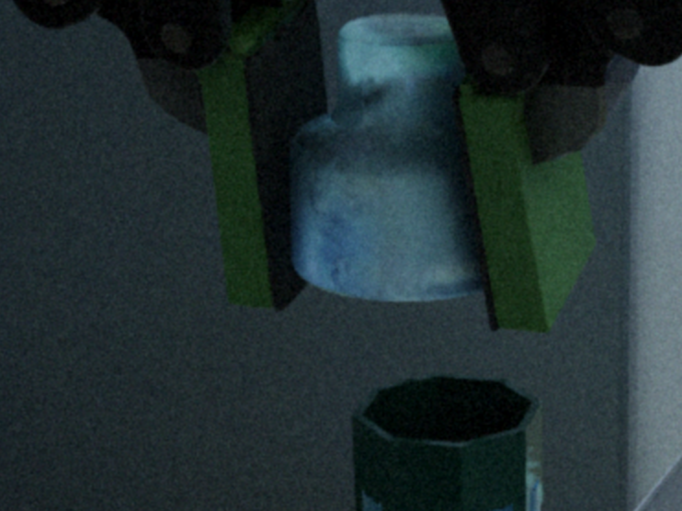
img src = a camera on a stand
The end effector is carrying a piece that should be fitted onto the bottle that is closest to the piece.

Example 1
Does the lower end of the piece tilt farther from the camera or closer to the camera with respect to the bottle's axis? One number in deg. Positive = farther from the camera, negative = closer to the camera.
-1
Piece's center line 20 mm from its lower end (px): (407, 133)
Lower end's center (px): (411, 265)
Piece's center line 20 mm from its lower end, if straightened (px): (407, 134)

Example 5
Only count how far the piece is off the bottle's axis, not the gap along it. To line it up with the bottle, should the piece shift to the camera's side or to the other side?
the other side

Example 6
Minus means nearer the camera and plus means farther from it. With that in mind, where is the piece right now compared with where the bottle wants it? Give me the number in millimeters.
-6 mm
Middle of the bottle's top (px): (447, 408)
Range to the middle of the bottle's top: 35.1 cm
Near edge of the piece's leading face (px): (411, 305)
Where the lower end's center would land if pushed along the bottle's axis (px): (415, 423)
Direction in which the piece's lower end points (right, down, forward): [0.00, 0.93, 0.37]
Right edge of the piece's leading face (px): (528, 263)
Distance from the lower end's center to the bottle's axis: 7 mm
